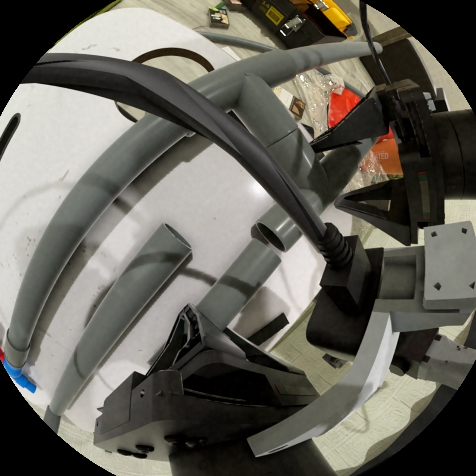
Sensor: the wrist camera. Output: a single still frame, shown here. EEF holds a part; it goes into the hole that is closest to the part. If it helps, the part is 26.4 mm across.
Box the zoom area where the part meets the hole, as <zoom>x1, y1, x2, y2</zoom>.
<zoom>180, 180, 340, 340</zoom>
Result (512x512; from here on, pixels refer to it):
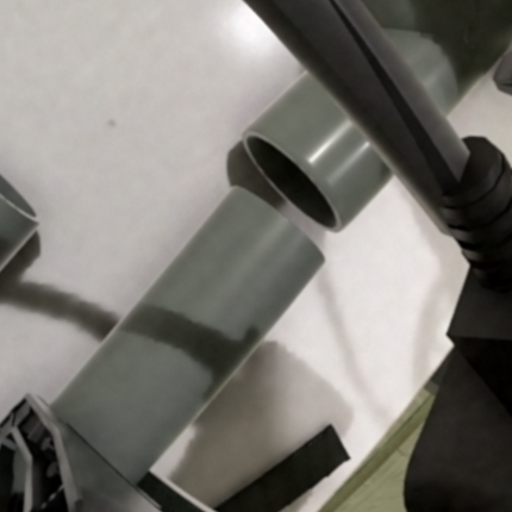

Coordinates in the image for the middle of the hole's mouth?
(291, 182)

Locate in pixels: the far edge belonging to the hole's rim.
(282, 192)

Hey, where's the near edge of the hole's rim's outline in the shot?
(302, 169)

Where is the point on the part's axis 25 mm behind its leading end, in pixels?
(206, 312)

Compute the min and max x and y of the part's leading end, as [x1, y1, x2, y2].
[232, 185, 326, 261]

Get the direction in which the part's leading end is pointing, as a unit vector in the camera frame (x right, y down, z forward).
[0.64, -0.76, 0.10]

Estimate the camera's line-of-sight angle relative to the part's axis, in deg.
81.6 degrees

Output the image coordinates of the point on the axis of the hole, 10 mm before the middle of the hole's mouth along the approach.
(260, 212)

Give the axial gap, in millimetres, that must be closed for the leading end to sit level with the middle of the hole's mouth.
9 mm

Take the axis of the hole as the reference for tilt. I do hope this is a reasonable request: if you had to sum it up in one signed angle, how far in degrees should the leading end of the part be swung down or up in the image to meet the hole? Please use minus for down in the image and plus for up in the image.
-6.9°

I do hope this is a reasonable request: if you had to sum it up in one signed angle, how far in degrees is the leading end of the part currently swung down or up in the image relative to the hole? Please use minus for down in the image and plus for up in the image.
+6.9°

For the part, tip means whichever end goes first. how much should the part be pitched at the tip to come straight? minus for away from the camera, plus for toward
-1.8°

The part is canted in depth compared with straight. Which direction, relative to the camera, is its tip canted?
Toward the camera
